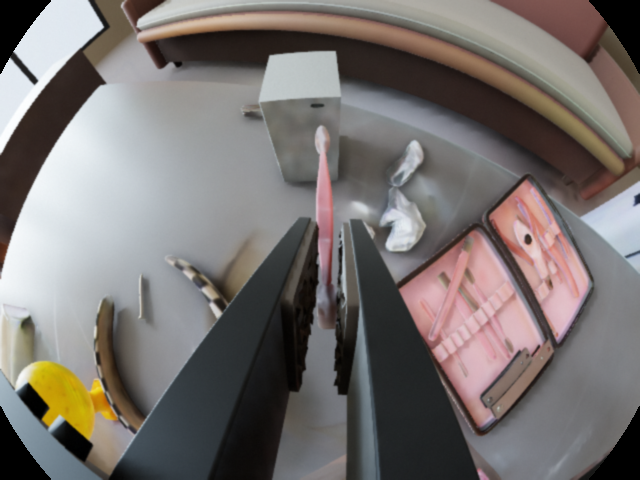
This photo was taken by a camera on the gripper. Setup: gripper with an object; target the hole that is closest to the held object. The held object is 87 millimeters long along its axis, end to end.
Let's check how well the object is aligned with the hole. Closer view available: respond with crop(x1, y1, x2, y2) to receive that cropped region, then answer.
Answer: crop(270, 70, 380, 180)
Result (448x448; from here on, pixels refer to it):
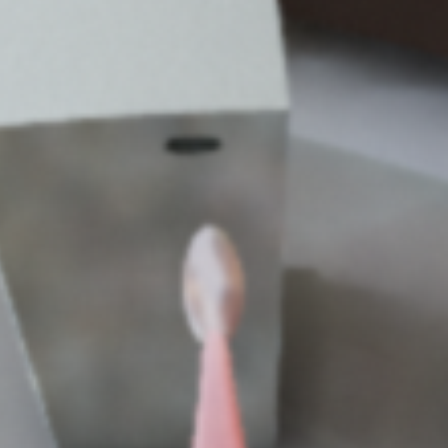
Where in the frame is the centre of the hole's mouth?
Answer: [192, 145]
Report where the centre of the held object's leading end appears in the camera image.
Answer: [210, 231]
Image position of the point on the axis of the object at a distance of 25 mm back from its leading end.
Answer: [218, 406]
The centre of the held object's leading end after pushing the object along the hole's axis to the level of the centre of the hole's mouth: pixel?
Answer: [207, 107]
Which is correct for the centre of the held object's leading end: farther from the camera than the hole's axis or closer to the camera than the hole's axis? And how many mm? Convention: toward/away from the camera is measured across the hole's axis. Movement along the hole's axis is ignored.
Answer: Closer, 6.9 mm
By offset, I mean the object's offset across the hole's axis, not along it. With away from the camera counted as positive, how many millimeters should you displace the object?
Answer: 6.9 mm
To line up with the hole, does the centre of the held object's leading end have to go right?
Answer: No
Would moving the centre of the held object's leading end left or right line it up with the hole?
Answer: Left
